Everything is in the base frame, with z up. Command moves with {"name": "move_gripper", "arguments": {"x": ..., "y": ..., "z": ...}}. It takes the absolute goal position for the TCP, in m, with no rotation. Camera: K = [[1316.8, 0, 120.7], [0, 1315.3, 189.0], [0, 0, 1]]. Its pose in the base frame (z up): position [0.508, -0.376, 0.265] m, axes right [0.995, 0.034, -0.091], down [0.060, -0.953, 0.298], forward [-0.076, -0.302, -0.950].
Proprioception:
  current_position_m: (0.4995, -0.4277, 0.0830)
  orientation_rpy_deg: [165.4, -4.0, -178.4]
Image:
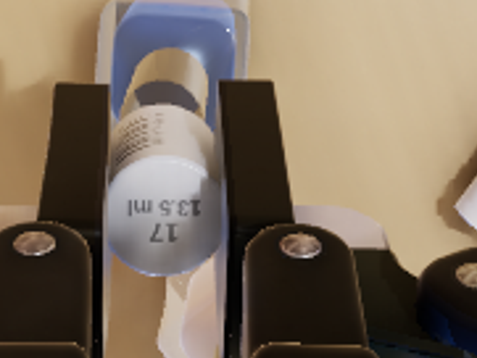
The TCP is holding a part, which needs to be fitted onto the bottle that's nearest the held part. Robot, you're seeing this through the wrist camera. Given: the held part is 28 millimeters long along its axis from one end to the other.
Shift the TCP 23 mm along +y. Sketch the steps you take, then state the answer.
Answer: Now at (0.4995, -0.4277, 0.0830)
Move by (0.0000, 0.0230, 0.0000)
x: 0.4995 + 0.0000 = 0.4995
y: -0.4277 + 0.0230 = -0.4047
z: 0.0830 + 0.0000 = 0.0830
Answer: {"name": "move_gripper", "arguments": {"x": 0.4995, "y": -0.4047, "z": 0.0830}}
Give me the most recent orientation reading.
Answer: [165.4, -4.0, -178.4]
